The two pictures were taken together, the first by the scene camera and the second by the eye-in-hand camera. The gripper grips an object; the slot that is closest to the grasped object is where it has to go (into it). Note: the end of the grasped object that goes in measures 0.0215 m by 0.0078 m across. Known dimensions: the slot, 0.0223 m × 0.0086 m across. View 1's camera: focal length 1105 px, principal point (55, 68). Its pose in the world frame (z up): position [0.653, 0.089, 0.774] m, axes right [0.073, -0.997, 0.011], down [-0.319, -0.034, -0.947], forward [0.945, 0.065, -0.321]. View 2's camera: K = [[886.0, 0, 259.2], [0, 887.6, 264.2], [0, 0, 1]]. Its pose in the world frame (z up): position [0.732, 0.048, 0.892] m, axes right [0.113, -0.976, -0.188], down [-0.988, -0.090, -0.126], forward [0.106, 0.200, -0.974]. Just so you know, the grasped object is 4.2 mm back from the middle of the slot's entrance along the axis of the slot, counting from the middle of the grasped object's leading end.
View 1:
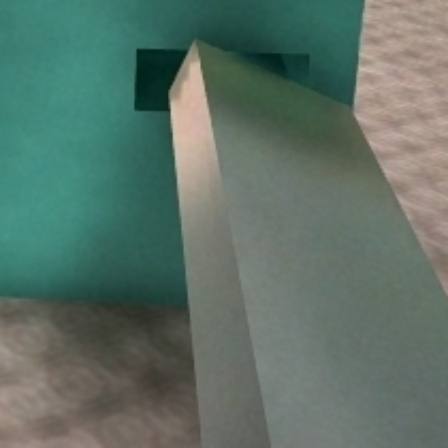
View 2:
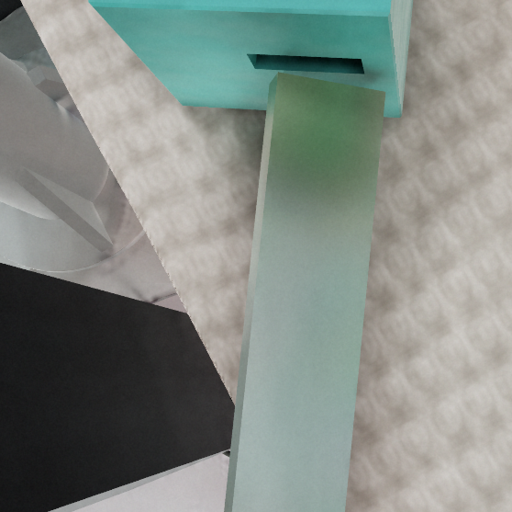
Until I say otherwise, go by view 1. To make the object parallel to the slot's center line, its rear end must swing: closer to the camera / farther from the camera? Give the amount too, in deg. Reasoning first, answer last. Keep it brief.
If it were straight, the object would be seen about 21° from end-on
It's seen about 21° from end-on
Its rear end leans 21 - 21 = 0°
So: 0 deg
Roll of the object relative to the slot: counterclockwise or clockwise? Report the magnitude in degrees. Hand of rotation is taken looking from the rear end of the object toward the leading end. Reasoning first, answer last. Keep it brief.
Across its leading end, its midline runs from (181, 65) to (335, 132)
Matched to the slot, that would run from (173, 96) to (345, 101)
So it's rolled about 23° clockwise
So: clockwise, 23 deg
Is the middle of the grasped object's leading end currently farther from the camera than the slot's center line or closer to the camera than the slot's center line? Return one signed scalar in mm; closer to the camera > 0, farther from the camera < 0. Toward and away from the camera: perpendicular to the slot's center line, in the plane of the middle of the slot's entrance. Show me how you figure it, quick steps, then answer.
View 1: leading end at (259, 98), slot at (220, 82)
View 2: leading end at (327, 87), slot at (306, 64)
Let g be the gap along the axis, d the offset away from view 1's camera, and s the offset to the right in view 1
s ≈ 4.2 mm
In view 1 it looks 3.0 mm out along the axis: 0.34 g + 0.94 d - 0.04 s = 3.0
In view 2 it looks 3.9 mm out along the axis: 0.95 g + 0.29 d - 0.15 s = 3.9
Solving: g = 4.2 mm, d = 1.8 mm
So: -1.8
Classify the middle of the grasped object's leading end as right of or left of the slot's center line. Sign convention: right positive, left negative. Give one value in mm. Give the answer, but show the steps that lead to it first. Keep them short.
Leading end at (259, 98), slot at (220, 82)
Gap along the axis ≈ 4.2 mm
Pushed straight in, it lands at (255, 87)
Its miss has a component of 32.5 px right
Scale that way ≈ 7.78 px/mm
Offset = 32.5 / 7.78 = 4.2 mm
So: 4.2
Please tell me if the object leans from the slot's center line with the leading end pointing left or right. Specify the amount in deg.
0 deg
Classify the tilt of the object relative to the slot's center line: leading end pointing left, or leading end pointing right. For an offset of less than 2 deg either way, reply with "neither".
neither
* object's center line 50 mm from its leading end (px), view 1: (323, 307)
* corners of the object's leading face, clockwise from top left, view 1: (195, 38), (350, 105), (320, 157), (168, 92)
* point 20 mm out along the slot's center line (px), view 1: (233, 141)
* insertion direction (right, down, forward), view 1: [0.07, -0.32, 0.94]
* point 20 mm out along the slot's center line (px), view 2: (295, 164)
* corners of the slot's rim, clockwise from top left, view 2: (246, 53), (361, 58), (364, 74), (254, 68)
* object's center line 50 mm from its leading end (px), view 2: (301, 344)
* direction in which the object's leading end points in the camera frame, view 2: [0.11, -0.99, 0.10]
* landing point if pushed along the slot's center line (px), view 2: (329, 66)
